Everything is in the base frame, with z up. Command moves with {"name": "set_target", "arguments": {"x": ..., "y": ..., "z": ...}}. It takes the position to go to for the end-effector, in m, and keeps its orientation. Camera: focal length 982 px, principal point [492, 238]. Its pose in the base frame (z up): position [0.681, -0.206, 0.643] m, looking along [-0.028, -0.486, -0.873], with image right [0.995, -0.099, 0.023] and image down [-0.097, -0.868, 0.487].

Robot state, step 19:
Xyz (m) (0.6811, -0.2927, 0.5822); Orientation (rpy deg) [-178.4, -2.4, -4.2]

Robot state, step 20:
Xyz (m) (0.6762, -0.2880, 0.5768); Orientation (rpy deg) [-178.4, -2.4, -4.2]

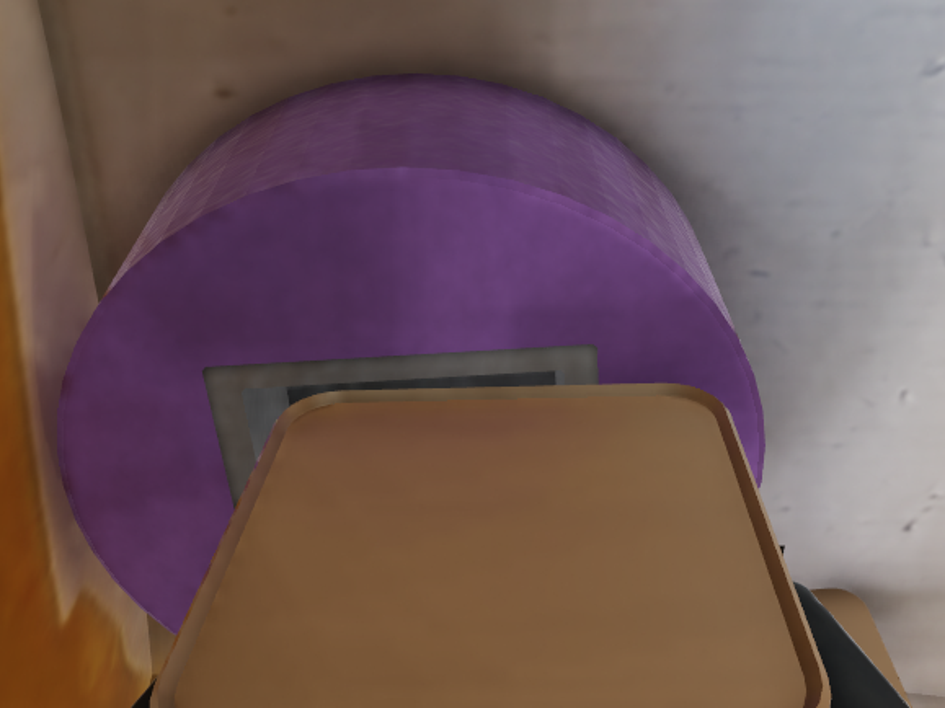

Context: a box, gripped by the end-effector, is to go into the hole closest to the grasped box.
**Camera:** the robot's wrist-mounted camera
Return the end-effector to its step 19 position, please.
{"name": "set_target", "arguments": {"x": 0.6811, "y": -0.2927, "z": 0.5822}}

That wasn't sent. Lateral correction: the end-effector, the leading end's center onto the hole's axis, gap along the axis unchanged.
{"name": "set_target", "arguments": {"x": 0.6610, "y": -0.3100, "z": 0.5768}}

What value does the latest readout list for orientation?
[-178.4, -2.4, -4.2]
